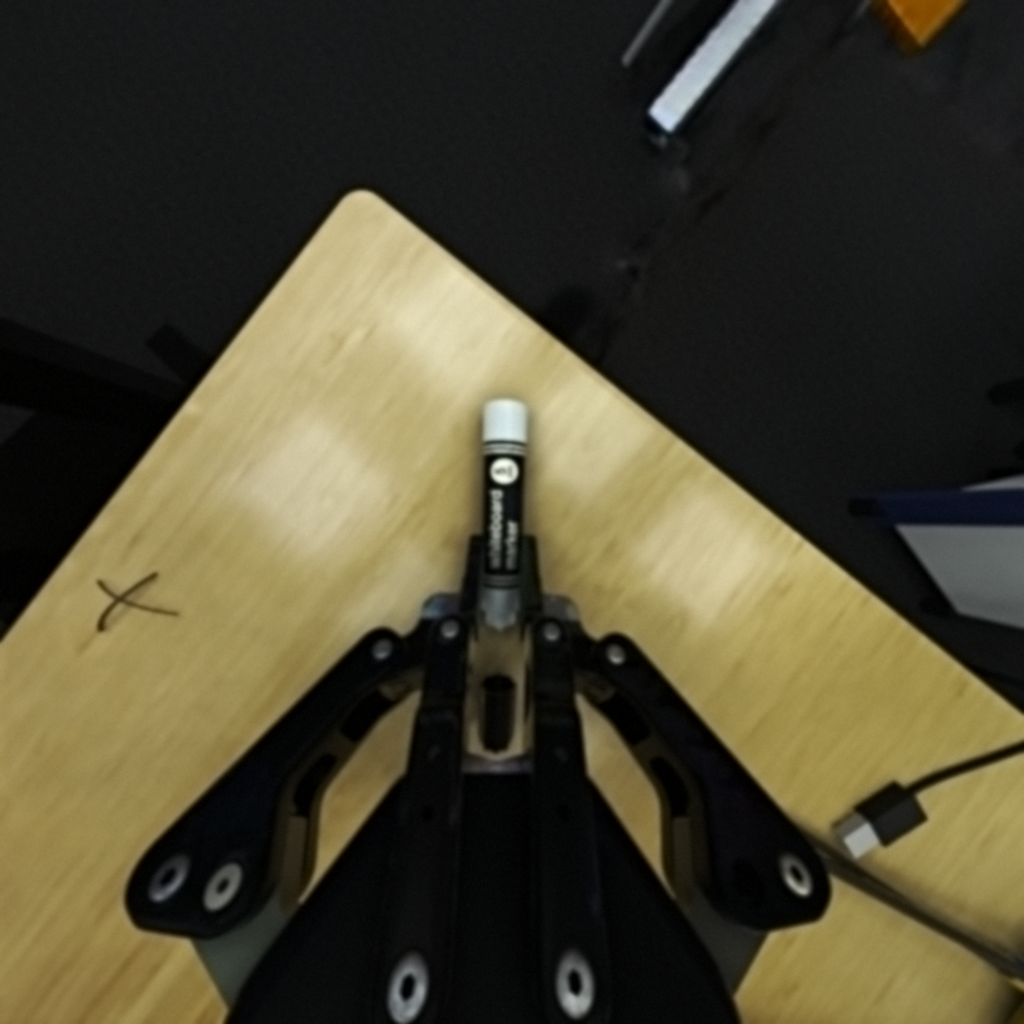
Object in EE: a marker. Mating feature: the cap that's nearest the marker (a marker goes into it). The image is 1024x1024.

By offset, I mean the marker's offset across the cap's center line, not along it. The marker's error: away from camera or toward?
Away from the camera.
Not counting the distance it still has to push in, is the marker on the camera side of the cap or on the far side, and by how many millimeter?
On the far side, 2 mm.
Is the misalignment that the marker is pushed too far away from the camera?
Yes
